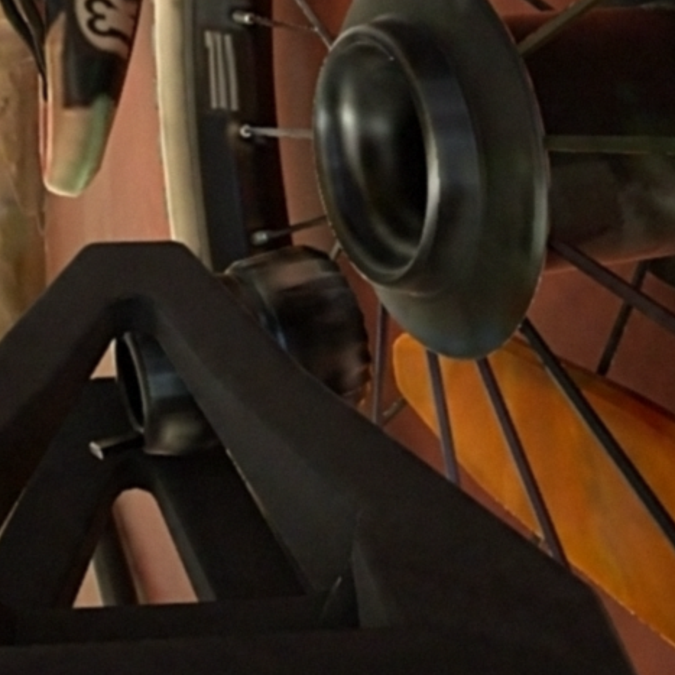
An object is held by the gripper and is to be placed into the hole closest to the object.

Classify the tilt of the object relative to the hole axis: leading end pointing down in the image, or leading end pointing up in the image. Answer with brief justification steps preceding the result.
Leading end at (335, 324)
30 mm back along its center line: (136, 381)
If it were straight, that would be at (132, 356)
The difference has a component of 24.7 px down in the image
At about 8.08 px/mm, that's 24.7 / 8.08 = 3.1 mm
Its tail end leans asin(3.1 / 30) = 6° that way, so its leading end points up in the image
=> up
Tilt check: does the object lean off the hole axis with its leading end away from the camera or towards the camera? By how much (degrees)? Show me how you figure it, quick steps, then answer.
If it were straight, the object would be seen about 67° from end-on
It's seen about 66° from end-on
Its tail end leans 67 - 66 = 1° towards the camera, so its leading end points away from the camera
=> away, 1 degree
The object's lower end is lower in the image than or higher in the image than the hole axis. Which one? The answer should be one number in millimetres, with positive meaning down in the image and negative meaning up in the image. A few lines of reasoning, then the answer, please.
Leading end at (335, 324), hole at (364, 155)
Gap along the axis ≈ 6.5 mm
Pushed straight in, it lands at (375, 317)
Its miss has a component of 162.4 px down in the image
Scale that way ≈ 7.12 px/mm
Offset = 162.4 / 7.12 = 22.8 mm
=> +22.8
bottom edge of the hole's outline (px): (384, 277)
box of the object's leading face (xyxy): [298, 243, 376, 409]
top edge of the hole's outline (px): (345, 42)
